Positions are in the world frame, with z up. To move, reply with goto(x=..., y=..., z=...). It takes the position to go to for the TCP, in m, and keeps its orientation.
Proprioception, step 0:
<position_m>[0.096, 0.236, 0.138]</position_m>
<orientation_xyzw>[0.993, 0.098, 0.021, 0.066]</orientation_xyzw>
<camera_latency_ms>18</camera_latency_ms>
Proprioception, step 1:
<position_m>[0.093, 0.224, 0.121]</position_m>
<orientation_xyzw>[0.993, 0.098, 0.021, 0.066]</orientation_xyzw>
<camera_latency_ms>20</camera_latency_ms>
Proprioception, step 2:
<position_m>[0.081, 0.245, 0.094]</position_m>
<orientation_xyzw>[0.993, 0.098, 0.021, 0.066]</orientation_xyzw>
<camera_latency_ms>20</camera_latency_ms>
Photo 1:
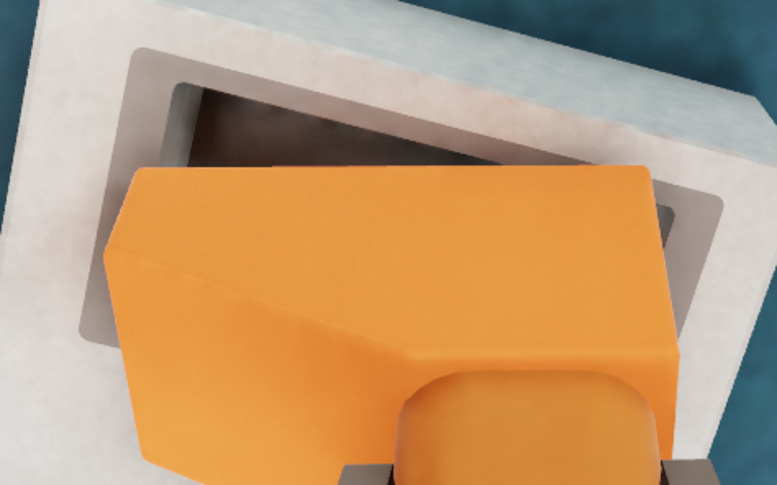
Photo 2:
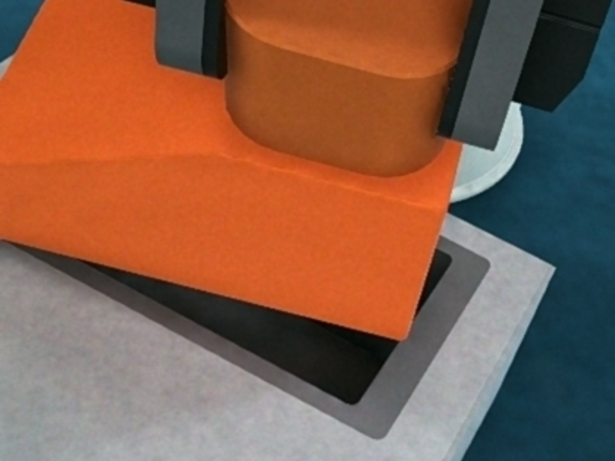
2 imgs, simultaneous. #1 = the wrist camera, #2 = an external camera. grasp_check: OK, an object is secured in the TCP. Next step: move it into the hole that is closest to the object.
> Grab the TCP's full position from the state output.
[0.081, 0.245, 0.094]
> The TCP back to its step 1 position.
goto(x=0.093, y=0.224, z=0.121)
